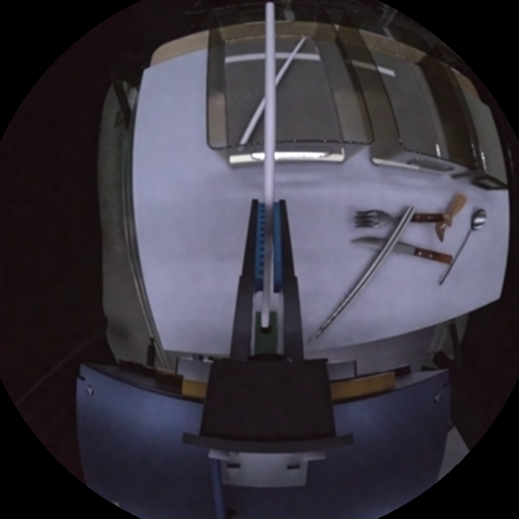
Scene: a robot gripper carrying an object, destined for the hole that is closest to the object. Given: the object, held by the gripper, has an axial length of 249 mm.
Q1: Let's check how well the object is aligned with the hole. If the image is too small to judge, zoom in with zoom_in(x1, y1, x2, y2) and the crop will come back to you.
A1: zoom_in(220, 260, 320, 360)
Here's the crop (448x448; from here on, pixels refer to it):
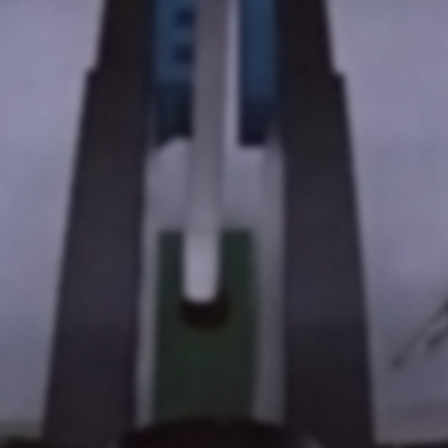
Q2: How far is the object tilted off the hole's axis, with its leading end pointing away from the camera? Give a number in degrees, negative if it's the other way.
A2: 3
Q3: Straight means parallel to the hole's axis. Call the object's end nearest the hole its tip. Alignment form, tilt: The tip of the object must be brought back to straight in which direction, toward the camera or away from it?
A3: The tip must be brought back 3° toward the camera.
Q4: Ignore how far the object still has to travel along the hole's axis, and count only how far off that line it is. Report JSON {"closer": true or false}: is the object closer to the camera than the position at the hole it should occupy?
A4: {"closer": true}
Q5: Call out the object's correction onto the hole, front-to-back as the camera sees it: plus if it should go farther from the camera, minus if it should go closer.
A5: +5.0 mm
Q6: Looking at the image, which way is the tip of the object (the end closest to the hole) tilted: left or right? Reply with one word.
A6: left
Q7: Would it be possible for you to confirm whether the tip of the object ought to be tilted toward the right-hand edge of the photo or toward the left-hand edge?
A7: It ought to be tilted toward the right-hand edge.
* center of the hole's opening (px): (205, 307)
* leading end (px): (200, 288)
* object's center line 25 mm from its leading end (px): (202, 222)
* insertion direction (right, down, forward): [0.08, 0.81, 0.58]
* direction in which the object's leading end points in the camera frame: [0.00, 0.79, 0.62]
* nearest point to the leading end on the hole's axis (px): (201, 271)
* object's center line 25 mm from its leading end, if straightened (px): (192, 218)
